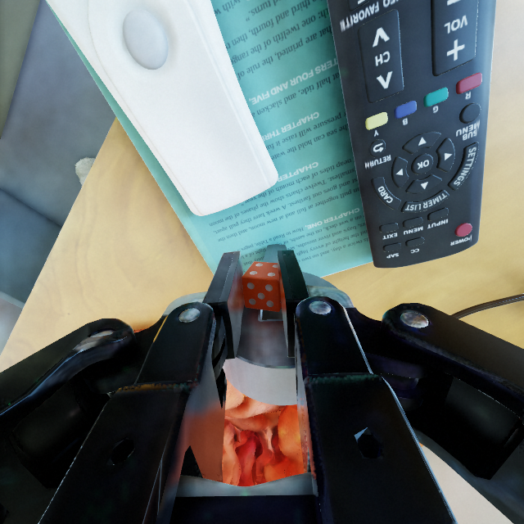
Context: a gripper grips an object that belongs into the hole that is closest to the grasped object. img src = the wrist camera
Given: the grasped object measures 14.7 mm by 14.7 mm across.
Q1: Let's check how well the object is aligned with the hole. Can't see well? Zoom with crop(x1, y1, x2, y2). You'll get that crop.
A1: crop(200, 220, 320, 340)
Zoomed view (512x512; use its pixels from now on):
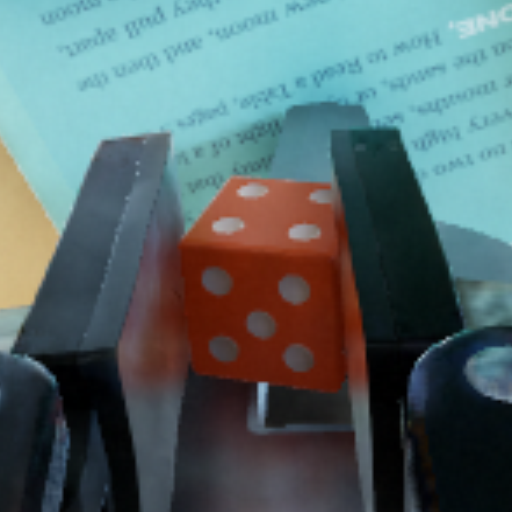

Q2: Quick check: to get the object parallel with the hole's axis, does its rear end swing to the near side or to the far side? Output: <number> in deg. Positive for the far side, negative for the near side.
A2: -5

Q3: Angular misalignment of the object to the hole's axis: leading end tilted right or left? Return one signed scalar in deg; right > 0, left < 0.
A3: +1

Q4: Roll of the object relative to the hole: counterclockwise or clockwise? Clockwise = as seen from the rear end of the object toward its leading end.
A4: clockwise

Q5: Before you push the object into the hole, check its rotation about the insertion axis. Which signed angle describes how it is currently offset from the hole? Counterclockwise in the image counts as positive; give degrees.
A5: -16°

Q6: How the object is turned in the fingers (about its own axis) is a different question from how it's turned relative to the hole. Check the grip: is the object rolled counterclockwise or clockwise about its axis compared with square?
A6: clockwise
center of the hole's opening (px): x=341, y=365
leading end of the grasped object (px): x=285, y=342
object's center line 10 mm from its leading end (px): x=279, y=255
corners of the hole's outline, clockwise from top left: x=261, y=316, x=414, y=312, x=433, y=422, x=256, y=426
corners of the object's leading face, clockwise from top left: x=240, y=296, x=373, y=311, x=339, y=397, x=190, y=376
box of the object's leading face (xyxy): [190, 296, 373, 397]
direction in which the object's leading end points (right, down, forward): [0.07, 0.90, 0.42]
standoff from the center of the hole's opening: 1.0 mm
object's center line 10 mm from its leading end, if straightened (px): x=280, y=260
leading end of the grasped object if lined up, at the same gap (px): x=341, y=358
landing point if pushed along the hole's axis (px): x=286, y=350
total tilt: 5°
